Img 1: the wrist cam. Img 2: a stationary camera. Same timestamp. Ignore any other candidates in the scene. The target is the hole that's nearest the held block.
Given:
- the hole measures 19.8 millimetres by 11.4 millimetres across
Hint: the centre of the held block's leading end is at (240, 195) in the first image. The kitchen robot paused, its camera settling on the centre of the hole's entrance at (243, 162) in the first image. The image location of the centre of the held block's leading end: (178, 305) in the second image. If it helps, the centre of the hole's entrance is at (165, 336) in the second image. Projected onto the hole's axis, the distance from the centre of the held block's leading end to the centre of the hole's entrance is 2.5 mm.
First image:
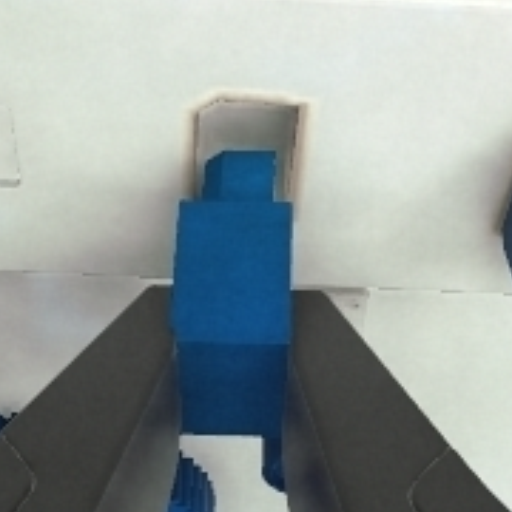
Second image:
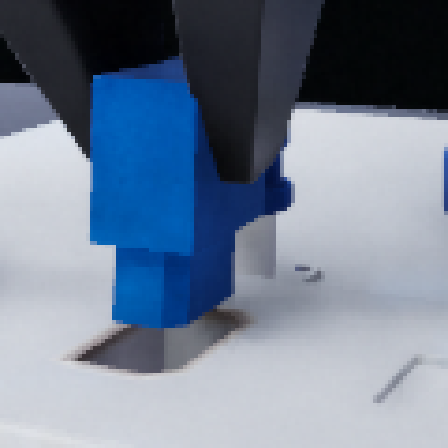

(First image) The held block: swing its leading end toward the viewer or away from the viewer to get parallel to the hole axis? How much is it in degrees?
away, 2°
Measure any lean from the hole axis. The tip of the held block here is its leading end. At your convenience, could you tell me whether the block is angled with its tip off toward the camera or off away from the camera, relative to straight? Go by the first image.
Toward
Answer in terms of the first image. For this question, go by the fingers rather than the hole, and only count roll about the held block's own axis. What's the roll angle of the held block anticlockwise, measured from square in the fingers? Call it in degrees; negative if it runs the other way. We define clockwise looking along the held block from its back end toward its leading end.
1
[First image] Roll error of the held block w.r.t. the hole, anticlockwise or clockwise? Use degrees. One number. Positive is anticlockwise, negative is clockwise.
3
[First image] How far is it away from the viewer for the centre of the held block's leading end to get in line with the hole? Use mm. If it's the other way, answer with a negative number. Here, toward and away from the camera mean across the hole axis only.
-2.9
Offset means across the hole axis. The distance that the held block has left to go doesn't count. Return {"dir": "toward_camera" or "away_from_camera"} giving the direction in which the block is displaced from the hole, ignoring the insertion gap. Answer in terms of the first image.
{"dir": "away_from_camera"}
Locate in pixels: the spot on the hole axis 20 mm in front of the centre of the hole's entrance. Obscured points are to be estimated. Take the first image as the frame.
(239, 305)
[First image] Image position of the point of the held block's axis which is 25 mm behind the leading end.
(232, 384)
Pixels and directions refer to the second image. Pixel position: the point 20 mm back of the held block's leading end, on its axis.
(183, 123)
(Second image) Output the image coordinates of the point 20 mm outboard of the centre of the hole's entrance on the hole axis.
(164, 151)
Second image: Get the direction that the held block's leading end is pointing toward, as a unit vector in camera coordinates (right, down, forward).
[-0.03, 1.00, 0.01]
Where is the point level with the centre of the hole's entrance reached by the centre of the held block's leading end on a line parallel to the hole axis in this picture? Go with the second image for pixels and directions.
(179, 328)
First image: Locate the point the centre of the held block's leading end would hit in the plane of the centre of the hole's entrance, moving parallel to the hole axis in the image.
(241, 178)
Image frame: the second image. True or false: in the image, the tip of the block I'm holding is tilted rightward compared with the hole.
False
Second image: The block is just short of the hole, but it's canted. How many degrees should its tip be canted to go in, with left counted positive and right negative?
-2°
